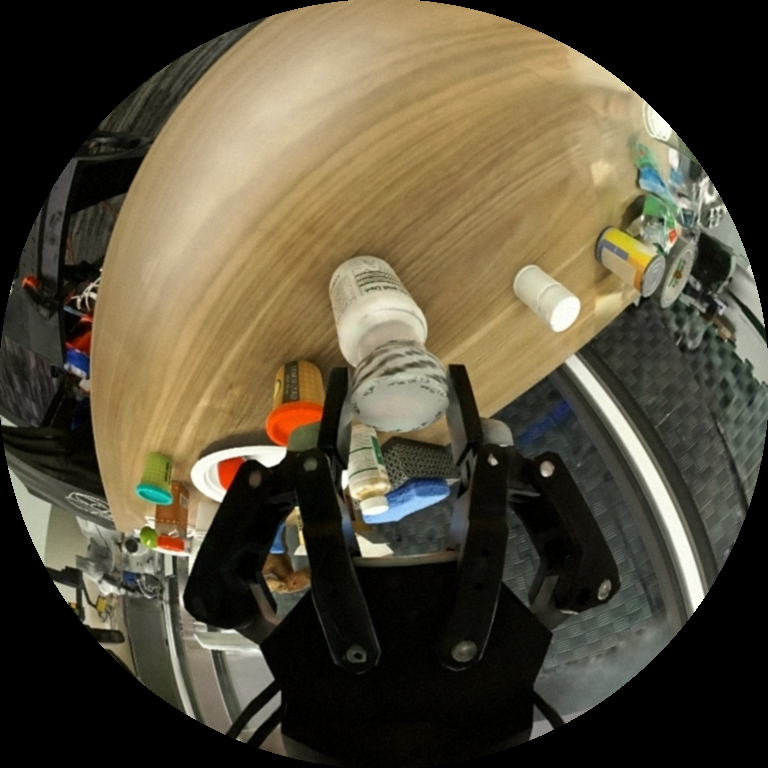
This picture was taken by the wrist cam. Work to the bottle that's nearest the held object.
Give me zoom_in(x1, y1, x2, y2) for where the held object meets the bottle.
zoom_in(320, 270, 480, 430)
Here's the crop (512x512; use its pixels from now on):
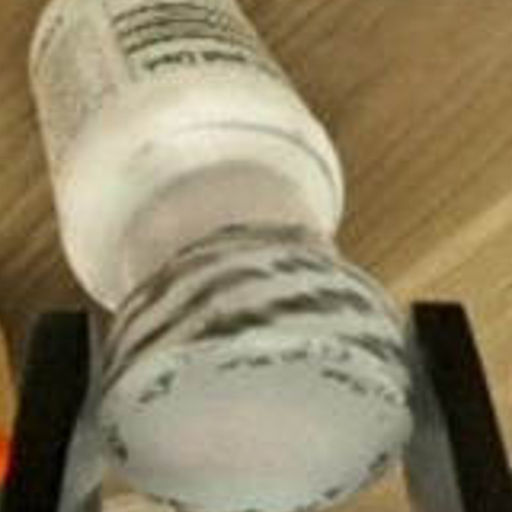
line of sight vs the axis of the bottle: 47°
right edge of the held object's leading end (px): (395, 313)
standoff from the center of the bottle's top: 7.0 mm
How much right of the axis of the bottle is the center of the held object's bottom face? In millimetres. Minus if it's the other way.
-0.3
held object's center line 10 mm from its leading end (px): (257, 400)
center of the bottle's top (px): (243, 308)
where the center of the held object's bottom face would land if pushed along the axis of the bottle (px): (240, 306)
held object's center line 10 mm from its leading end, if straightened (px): (276, 396)
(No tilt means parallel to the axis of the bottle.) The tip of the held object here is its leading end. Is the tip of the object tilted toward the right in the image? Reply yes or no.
yes
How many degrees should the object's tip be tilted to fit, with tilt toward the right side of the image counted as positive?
-14°
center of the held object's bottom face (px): (254, 341)
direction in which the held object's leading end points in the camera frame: [0.01, -0.76, 0.65]
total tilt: 15°
